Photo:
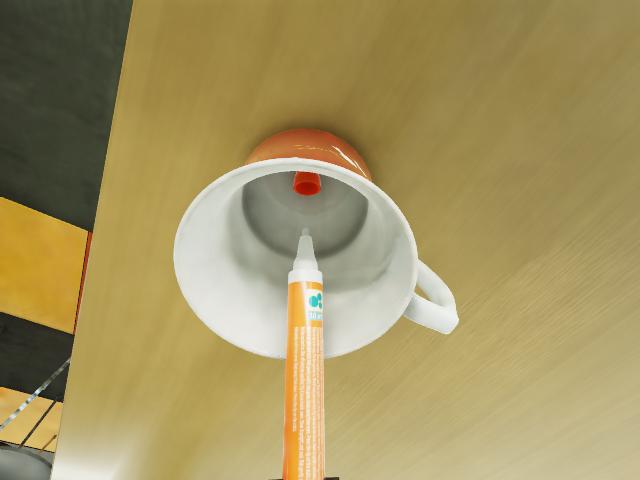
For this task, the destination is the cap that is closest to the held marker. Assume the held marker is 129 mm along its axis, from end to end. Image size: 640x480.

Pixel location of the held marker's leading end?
[305, 228]

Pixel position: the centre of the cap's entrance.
[307, 188]

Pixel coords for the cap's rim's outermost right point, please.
[318, 188]

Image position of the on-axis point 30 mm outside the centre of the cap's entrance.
[306, 238]

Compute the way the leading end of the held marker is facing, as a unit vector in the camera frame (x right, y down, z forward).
[-0.01, -0.92, 0.40]

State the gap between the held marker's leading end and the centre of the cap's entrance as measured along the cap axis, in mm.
23.5 mm

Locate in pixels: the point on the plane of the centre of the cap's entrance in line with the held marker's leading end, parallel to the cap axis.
[306, 190]

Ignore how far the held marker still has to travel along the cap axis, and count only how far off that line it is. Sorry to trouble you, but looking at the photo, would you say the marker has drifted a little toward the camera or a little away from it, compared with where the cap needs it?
away

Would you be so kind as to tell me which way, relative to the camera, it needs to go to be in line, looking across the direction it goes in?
Toward the camera

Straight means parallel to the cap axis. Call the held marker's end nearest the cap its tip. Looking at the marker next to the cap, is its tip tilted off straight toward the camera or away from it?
Its tip is tilted off away from the camera.

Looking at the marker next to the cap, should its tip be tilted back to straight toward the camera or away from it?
Its tip should be tilted back toward the camera.

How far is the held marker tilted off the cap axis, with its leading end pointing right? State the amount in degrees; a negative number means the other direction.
-1
